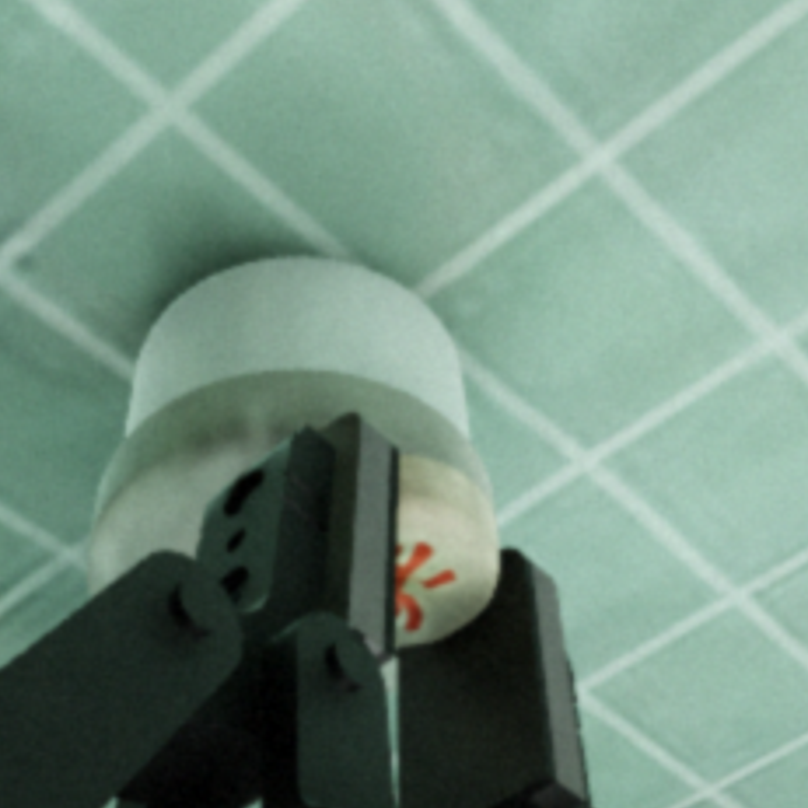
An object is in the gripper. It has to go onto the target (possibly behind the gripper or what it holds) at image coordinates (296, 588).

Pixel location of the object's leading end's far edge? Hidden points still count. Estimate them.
[398, 594]

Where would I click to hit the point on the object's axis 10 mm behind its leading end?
[397, 579]

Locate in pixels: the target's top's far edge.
[303, 716]

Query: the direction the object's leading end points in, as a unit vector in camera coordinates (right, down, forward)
[-0.01, -0.54, 0.84]

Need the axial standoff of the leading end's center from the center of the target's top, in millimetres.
1.7 mm

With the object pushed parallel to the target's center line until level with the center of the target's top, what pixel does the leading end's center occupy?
[398, 515]

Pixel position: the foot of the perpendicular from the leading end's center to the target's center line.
[296, 598]

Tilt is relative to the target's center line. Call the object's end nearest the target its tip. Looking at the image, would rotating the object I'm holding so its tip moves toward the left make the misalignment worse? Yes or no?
No

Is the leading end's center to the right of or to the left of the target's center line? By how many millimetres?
right, 13.7 mm

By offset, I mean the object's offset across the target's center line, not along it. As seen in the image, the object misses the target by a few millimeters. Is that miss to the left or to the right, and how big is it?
To the right, 13.7 mm

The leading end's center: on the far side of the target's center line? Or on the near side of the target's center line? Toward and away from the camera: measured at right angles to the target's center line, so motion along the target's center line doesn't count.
near side

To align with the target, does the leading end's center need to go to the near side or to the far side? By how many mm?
far side, 13.2 mm
